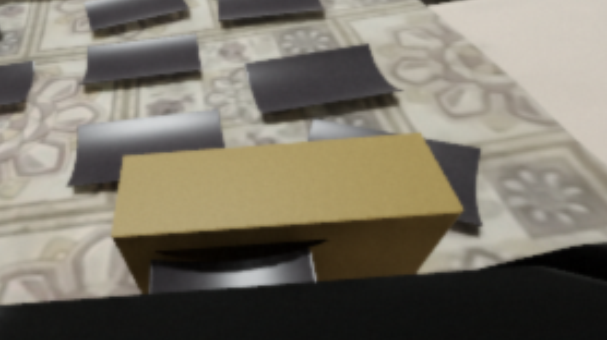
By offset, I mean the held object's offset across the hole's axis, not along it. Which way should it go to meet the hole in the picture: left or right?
Right
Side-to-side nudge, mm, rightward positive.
4 mm
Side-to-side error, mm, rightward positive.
-4 mm
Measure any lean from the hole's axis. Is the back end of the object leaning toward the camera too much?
No
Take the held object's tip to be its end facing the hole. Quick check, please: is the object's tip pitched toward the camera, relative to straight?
Yes
